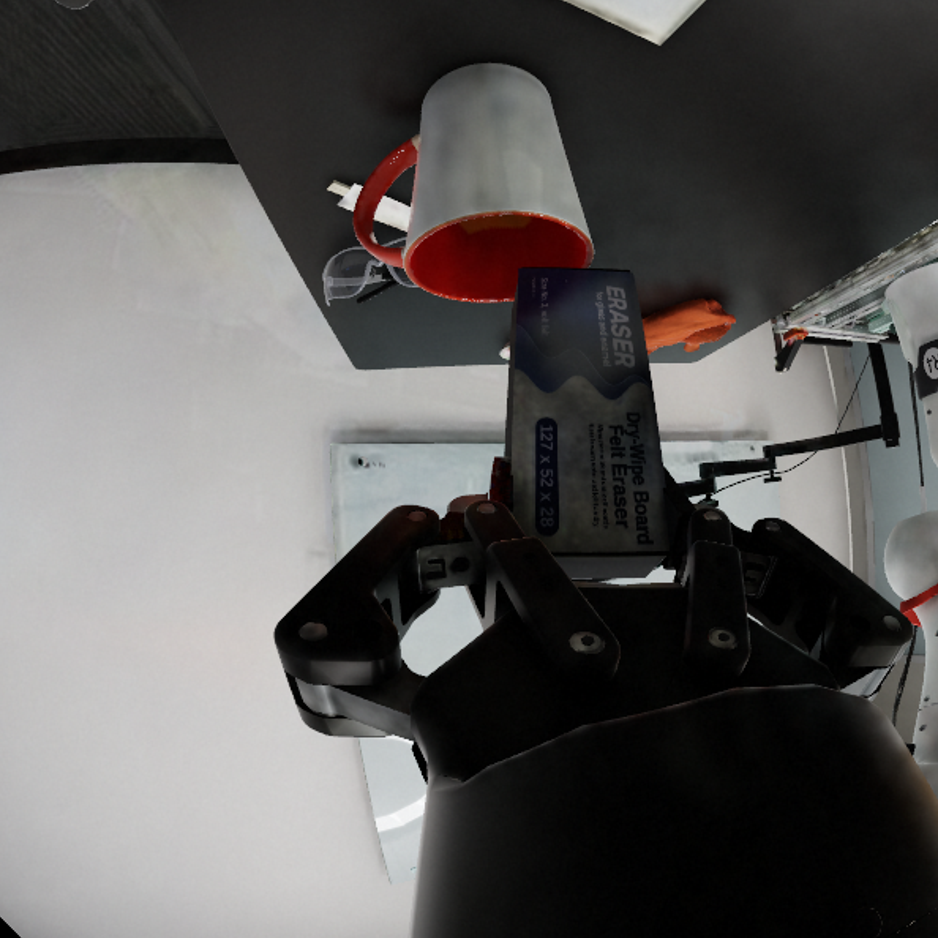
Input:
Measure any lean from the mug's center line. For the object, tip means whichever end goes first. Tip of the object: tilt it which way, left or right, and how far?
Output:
2° to the left
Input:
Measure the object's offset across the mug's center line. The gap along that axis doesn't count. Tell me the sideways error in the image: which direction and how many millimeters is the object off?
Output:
Right, 31 mm
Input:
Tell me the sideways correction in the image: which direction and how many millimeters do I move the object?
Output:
Left, 31 mm
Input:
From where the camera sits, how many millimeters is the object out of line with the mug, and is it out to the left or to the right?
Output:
31 mm, to the right
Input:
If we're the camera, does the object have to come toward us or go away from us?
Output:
toward us
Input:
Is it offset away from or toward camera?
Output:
Away
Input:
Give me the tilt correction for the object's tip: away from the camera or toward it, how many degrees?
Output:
Toward the camera, 24°
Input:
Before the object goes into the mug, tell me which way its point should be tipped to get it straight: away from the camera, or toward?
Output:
Toward
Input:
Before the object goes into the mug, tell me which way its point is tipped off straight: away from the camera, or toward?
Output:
Away
